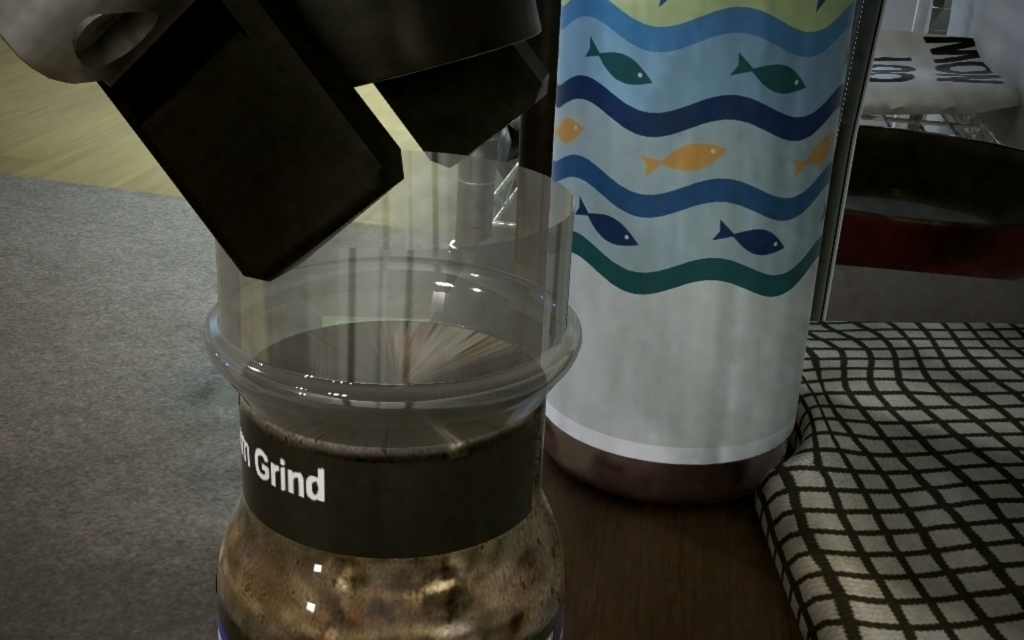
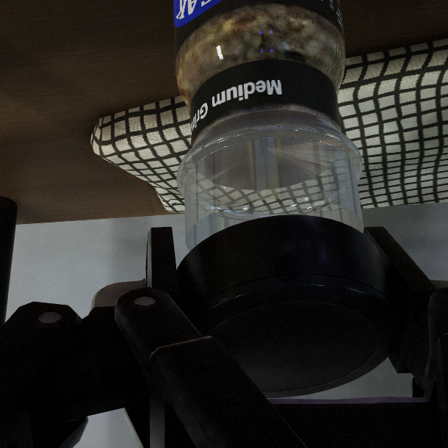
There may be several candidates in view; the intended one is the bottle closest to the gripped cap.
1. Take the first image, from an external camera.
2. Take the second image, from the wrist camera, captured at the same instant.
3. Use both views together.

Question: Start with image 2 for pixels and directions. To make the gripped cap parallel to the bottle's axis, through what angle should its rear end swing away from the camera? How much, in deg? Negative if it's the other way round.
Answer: +15.8
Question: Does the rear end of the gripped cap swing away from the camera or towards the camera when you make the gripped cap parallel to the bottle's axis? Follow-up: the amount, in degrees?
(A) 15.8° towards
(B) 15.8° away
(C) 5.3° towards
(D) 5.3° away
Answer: B
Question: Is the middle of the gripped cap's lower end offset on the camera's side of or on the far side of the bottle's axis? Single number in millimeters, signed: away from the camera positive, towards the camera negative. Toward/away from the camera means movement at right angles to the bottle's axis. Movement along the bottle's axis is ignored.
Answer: -6.8
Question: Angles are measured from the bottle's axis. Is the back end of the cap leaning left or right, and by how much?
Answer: Right, 3.6°
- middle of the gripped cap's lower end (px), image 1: (345, 77)
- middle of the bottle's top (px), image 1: (395, 313)
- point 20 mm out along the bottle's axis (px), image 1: (397, 173)
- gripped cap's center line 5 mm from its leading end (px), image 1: (335, 38)
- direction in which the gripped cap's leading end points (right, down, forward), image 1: [0.22, 0.94, 0.27]
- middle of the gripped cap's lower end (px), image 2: (275, 283)
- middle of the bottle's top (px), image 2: (268, 183)
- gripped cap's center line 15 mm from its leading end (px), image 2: (283, 334)
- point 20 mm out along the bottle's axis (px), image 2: (273, 248)
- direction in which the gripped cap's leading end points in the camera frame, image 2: [-0.03, -0.77, 0.64]
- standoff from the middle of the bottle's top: 32.3 mm
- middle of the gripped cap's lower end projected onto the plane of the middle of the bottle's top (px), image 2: (267, 171)
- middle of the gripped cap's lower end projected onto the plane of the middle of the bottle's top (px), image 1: (347, 309)
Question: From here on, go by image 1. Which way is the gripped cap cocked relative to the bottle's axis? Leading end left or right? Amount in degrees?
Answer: right, 14.6°
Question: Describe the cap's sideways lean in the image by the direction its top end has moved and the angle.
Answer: Left, 14.6°
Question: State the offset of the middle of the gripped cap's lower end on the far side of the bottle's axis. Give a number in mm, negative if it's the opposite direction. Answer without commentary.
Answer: +1.4
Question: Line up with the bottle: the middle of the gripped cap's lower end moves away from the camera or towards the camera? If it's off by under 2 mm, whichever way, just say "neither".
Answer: neither
